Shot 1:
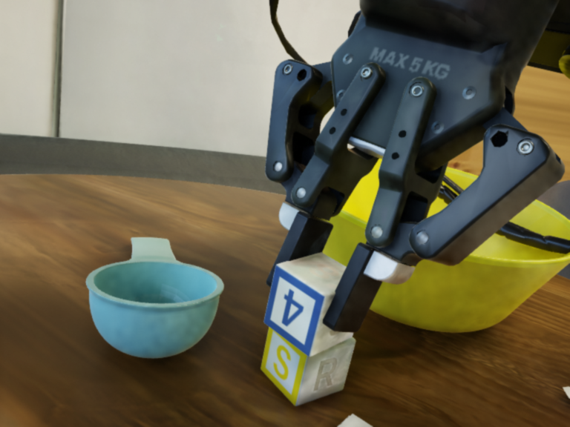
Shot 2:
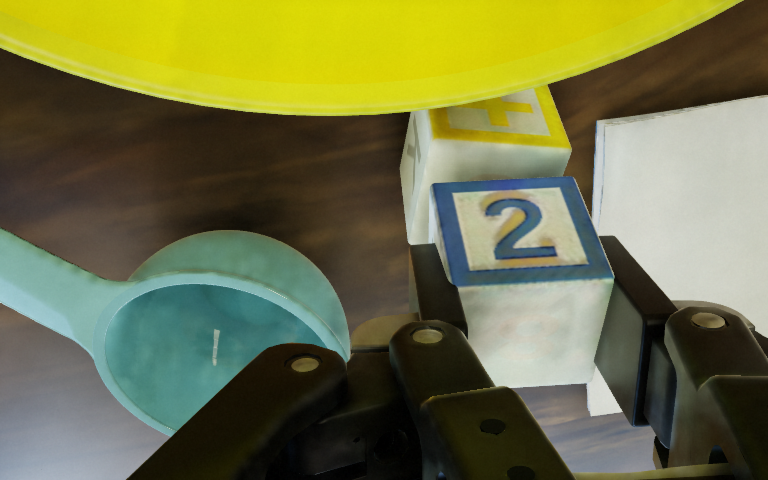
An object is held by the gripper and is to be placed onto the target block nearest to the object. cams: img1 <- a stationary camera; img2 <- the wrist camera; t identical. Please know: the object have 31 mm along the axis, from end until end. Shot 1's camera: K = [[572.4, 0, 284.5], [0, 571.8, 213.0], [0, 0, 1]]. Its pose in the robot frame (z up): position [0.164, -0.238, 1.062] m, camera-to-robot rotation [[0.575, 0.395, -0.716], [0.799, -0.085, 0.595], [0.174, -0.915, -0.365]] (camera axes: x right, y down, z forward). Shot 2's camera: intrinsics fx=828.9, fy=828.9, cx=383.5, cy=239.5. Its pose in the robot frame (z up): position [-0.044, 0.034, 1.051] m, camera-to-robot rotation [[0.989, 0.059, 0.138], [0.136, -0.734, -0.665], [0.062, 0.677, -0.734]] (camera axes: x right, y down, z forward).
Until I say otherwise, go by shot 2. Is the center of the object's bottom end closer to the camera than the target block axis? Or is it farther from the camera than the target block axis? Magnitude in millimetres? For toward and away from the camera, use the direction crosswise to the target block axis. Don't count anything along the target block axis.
7.0 mm farther
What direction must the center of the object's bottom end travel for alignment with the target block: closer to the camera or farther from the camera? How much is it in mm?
7.0 mm closer
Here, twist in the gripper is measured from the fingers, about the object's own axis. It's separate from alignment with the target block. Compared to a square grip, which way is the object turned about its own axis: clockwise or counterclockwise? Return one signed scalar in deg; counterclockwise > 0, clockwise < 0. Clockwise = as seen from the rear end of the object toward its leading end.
+1
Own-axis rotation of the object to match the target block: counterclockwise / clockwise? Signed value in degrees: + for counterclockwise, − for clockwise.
-9
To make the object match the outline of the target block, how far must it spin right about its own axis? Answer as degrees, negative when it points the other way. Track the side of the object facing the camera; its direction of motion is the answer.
+9
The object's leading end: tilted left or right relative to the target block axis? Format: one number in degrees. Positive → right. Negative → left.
-1
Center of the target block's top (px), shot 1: [313, 328]
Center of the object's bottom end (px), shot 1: [307, 330]
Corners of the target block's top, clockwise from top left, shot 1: [269, 318], [317, 306], [357, 339], [307, 354]
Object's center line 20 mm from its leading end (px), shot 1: [316, 292]
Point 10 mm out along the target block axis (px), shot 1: [317, 310]
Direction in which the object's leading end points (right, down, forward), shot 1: [-0.18, 0.91, 0.36]
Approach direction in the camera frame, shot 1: [-0.17, 0.91, 0.36]
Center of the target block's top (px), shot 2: [487, 200]
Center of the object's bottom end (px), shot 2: [497, 232]
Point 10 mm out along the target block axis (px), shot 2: [494, 231]
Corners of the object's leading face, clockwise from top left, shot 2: [428, 180], [575, 171], [557, 277], [427, 286]
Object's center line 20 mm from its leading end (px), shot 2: [514, 299]
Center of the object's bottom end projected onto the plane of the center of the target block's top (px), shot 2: [495, 223]
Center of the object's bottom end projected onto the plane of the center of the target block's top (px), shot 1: [306, 335]
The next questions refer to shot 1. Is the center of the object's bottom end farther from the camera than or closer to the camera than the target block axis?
Closer
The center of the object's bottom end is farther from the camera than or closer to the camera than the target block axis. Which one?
Closer
